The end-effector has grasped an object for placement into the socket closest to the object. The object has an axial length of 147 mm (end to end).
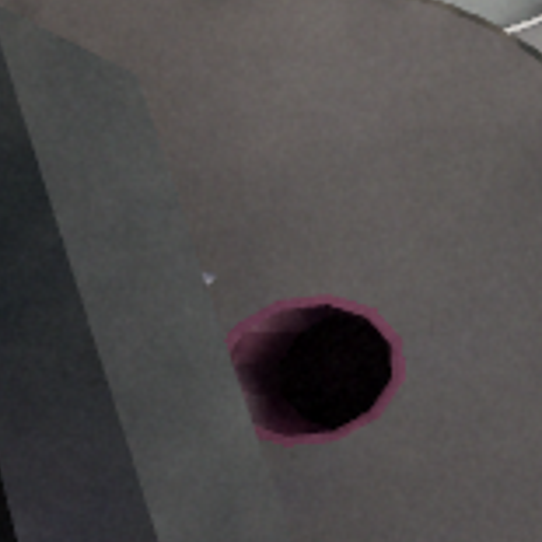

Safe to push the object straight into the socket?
Not yet. Tilt the object's rear end 6° to the right and 2° toward the top of the picture, pivoting on its leading end. Move the object 5 mm toward the bottom of the picture. Then push it straight in.
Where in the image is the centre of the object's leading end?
(208, 278)
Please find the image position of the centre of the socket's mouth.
(307, 370)
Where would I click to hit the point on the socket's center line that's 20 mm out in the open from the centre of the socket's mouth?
(228, 371)
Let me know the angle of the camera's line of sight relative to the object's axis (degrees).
21°
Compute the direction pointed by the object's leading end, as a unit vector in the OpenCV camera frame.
[0.33, -0.03, 0.94]
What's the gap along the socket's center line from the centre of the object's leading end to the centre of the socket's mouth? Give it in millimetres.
Hard to tell from nearly end-on: roughly 9 to 29 mm. A look from the side would help.
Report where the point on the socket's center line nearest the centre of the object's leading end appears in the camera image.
(205, 372)
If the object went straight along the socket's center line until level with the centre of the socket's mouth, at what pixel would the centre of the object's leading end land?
(309, 289)
